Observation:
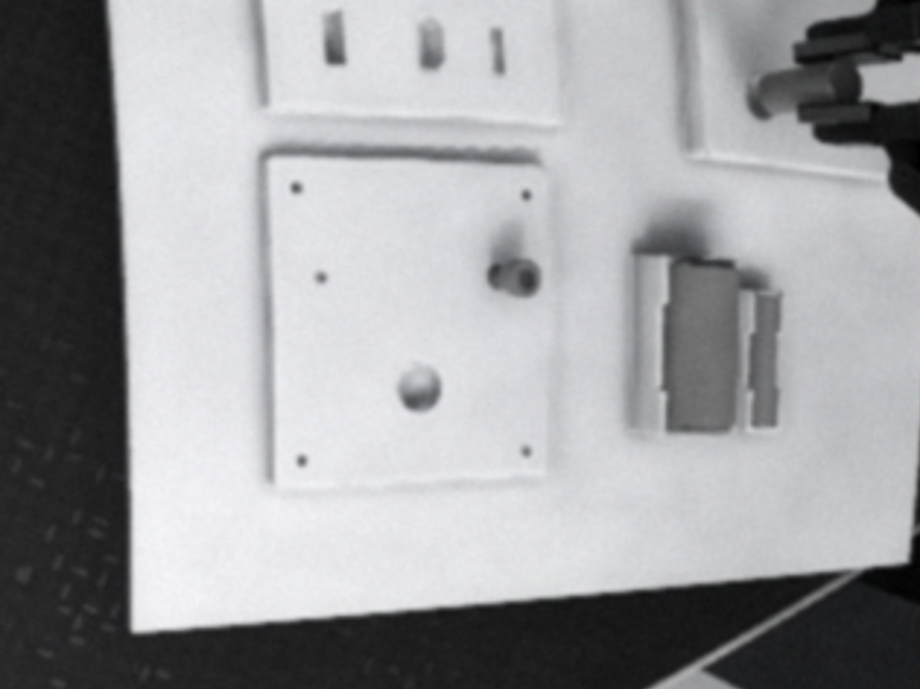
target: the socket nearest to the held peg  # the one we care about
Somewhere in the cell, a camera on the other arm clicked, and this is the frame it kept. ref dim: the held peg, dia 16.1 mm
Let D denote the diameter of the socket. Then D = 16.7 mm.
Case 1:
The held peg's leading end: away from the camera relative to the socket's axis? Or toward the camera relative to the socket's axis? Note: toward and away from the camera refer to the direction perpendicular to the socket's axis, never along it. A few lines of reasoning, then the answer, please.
Leading end at x=774, y=94, socket at x=761, y=98
Gap along the axis ≈ 14.0 mm
Pushed straight in, it lands at x=750, y=96
Its miss has a component of 10.5 px toward the camera
Scale that way ≈ 1.74 px/mm
Offset = 10.5 / 1.74 = 6.0 mm
So: toward
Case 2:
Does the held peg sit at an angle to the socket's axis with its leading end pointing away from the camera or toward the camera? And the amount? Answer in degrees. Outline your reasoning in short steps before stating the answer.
Leading end at x=774, y=94
30 mm back along its center line: x=816, y=86
If it were straight, that would be at x=827, y=89
The difference has a component of 9.6 px toward the camera
At about 1.77 px/mm, that's 9.6 / 1.77 = 5.4 mm
Its back end leans asin(5.4 / 30) = 10° that way, so its leading end points away from the camera
So: 10° away
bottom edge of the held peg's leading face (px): x=778, y=115
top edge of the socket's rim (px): x=757, y=76
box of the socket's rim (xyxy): [746, 76, 776, 120]
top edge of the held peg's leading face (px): x=770, y=72
